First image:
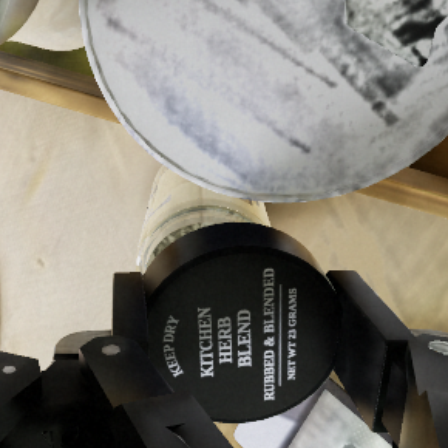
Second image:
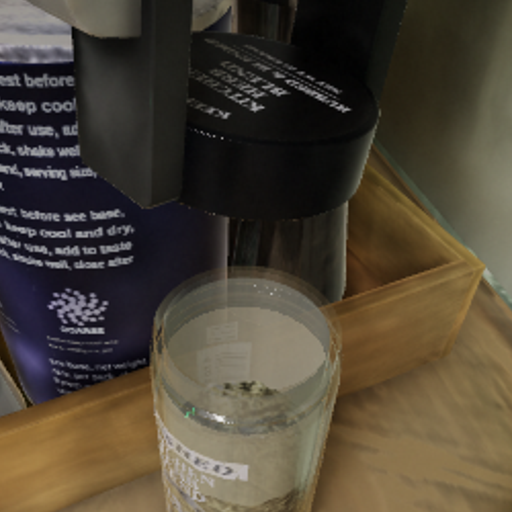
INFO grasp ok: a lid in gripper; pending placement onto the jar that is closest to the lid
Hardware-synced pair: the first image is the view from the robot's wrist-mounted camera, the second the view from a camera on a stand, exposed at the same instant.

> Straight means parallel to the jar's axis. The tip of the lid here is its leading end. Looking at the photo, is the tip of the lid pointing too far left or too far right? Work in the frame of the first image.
It's pointing too far left.
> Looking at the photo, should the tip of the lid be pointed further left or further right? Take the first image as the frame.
It should be pointed further right.
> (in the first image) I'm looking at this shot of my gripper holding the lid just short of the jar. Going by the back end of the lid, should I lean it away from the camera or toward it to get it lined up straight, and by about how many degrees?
Toward the camera, 4°
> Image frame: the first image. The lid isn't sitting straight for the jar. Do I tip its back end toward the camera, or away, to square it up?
Toward
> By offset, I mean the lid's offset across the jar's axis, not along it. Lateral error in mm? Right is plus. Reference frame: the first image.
6 mm
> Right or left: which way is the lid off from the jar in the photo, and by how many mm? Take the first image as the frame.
Right, 6 mm
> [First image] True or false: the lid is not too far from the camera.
True
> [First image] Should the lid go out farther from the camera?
Yes
